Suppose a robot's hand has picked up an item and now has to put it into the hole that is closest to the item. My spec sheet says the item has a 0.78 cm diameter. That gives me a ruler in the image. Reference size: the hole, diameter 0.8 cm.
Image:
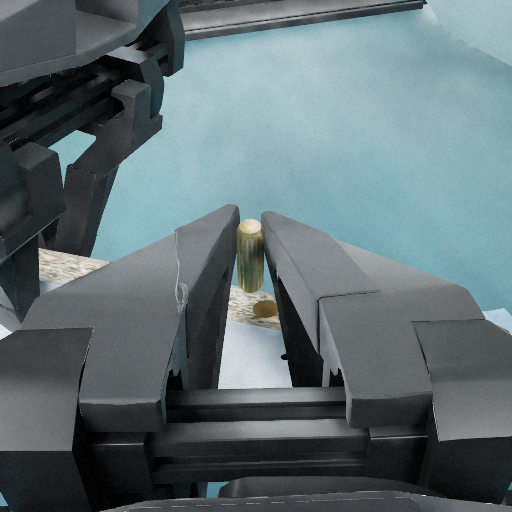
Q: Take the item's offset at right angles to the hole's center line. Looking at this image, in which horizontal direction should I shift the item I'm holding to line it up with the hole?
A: To the right.
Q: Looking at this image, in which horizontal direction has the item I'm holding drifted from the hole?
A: To the left.
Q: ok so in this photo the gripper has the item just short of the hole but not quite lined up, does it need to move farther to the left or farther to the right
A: farther to the right
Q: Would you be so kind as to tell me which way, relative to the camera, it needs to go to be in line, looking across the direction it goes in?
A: Toward the camera
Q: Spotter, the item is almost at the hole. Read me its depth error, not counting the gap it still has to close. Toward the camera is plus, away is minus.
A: -2.8 mm
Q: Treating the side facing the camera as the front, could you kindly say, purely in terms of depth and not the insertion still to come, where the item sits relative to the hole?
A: Behind it
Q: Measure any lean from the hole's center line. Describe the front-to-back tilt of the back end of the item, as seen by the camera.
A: Leaning toward the camera
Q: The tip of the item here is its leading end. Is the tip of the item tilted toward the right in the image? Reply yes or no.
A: no
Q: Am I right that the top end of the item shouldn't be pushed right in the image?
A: Yes
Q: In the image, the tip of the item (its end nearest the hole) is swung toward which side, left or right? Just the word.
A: left
